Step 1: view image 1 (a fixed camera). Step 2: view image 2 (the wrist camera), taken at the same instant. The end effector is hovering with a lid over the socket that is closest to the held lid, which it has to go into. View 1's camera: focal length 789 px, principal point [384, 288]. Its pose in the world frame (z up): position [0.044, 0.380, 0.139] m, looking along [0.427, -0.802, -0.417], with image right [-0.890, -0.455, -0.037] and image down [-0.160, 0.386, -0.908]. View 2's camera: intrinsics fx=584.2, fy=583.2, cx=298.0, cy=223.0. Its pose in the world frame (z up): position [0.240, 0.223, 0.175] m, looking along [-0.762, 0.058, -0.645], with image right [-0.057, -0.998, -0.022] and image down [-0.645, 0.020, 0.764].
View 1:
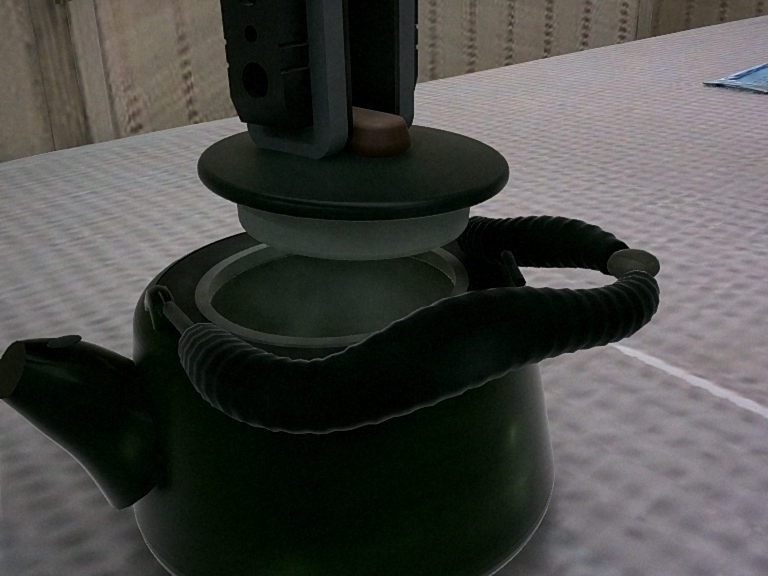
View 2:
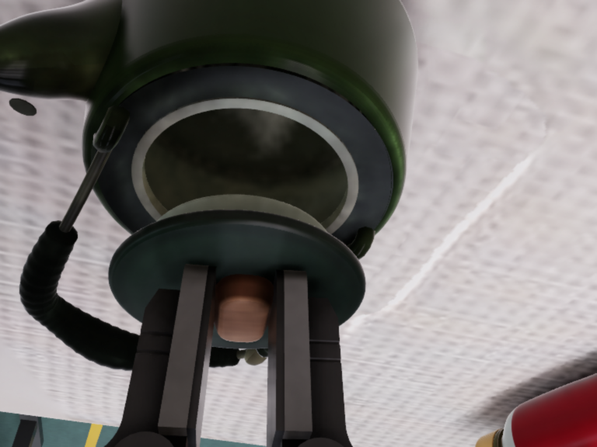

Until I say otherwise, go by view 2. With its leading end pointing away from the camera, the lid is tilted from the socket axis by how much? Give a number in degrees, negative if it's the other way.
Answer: -3

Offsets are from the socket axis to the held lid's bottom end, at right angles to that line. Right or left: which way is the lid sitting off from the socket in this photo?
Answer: right

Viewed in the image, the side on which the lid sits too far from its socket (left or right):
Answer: Right

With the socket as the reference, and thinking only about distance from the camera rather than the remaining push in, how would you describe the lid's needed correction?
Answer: Closer to the camera

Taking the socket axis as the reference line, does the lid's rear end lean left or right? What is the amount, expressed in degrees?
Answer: right, 2°

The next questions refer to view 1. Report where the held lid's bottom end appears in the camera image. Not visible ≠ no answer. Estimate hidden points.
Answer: [354, 217]

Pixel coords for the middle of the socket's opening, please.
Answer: [332, 278]

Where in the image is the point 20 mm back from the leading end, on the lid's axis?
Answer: [355, 121]

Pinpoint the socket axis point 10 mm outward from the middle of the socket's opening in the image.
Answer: [329, 235]

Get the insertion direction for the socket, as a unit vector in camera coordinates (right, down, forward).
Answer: [0.04, 0.91, 0.42]

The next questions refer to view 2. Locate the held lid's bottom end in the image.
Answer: [241, 250]

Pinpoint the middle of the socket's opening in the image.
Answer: [245, 190]

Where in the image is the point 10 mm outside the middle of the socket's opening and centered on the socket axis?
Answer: [242, 218]

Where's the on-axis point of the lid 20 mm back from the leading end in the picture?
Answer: [236, 320]

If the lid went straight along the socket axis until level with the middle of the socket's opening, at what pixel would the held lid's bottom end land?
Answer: [246, 206]

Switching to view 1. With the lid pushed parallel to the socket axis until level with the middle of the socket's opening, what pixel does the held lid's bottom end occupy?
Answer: [357, 284]
